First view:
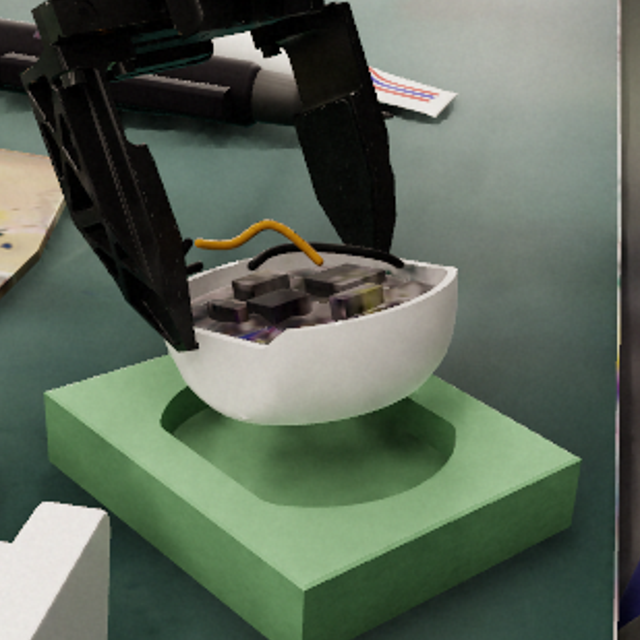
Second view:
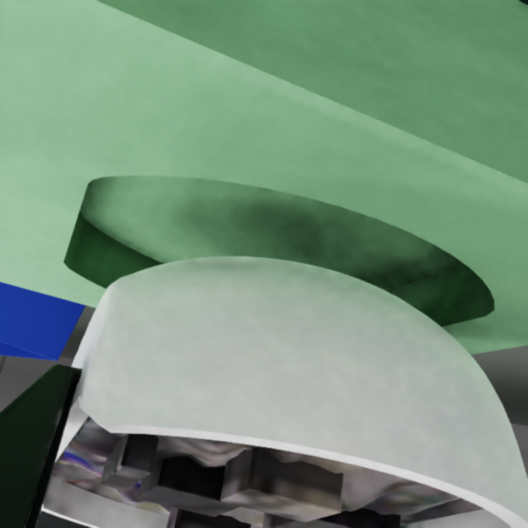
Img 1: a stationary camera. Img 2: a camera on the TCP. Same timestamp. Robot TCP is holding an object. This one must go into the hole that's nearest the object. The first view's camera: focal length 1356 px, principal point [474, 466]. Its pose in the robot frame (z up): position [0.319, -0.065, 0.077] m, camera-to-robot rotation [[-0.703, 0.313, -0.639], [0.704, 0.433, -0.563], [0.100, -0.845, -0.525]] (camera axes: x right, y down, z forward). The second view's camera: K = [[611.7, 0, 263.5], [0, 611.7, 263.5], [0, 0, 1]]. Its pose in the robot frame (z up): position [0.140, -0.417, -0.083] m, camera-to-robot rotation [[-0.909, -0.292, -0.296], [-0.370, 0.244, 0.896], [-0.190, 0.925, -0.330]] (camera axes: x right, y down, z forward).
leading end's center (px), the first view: [321, 384]
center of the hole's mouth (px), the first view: [310, 425]
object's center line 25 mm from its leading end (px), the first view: [307, 298]
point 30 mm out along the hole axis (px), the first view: [314, 329]
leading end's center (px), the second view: [270, 351]
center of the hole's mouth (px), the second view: [256, 287]
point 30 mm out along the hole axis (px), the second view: [222, 455]
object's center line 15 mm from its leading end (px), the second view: [258, 433]
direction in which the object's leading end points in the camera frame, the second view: [0.14, -0.82, 0.55]
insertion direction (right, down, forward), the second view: [0.19, -0.92, 0.33]
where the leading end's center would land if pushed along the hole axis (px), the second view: [281, 292]
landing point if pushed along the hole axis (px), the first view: [319, 419]
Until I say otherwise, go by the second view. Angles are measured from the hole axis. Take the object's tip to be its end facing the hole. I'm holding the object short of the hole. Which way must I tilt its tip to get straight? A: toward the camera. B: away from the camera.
A
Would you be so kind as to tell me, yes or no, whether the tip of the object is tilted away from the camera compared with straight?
Yes
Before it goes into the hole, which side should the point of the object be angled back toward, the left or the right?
It should be angled back toward the right.
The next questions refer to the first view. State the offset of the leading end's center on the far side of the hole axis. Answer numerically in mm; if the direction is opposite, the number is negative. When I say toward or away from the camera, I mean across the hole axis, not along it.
3.9
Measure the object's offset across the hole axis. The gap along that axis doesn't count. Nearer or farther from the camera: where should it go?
nearer
